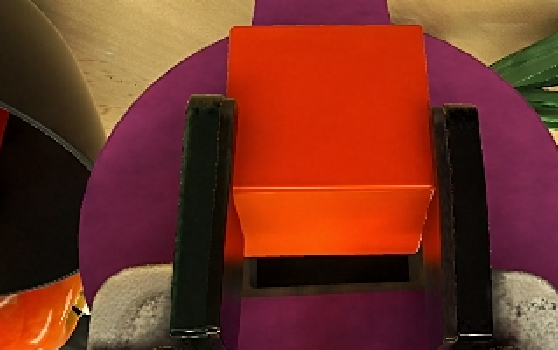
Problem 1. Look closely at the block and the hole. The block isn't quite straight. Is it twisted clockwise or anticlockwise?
clockwise
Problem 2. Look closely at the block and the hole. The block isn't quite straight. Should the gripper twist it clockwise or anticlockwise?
anticlockwise
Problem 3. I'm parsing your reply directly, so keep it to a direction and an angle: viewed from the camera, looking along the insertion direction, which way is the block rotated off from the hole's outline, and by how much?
clockwise 2°
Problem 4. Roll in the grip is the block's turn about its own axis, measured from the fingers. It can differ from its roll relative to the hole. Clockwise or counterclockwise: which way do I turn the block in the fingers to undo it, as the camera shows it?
clockwise
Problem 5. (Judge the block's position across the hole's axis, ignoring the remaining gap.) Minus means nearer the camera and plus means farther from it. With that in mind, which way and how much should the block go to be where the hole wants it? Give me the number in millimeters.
+1.9 mm
